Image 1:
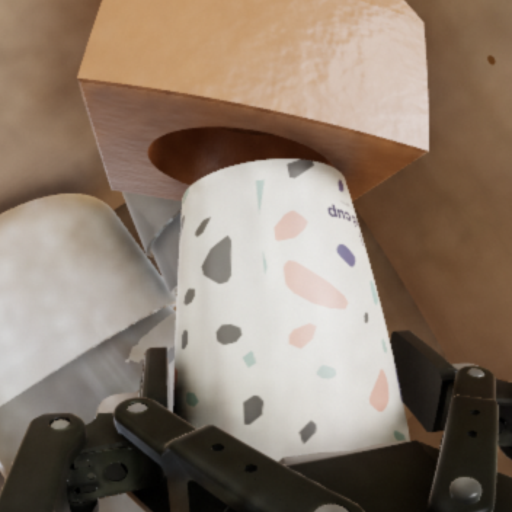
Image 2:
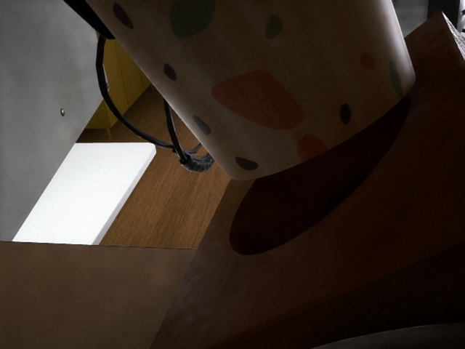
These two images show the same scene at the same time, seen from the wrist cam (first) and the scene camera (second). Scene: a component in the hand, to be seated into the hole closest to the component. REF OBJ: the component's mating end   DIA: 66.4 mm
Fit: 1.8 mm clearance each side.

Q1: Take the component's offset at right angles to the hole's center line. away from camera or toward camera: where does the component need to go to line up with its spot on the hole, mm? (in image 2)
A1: away from camera, 2.2 mm
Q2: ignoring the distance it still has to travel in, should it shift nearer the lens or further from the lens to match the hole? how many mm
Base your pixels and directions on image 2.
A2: further from the lens, 2.2 mm
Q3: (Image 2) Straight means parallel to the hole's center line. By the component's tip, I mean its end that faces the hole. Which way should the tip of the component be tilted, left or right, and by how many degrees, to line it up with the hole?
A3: Right, 14 degrees
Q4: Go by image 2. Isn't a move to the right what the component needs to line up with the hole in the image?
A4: No
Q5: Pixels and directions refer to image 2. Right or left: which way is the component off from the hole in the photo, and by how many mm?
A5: Right, 9.3 mm
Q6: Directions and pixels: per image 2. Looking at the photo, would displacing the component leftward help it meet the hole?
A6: Yes
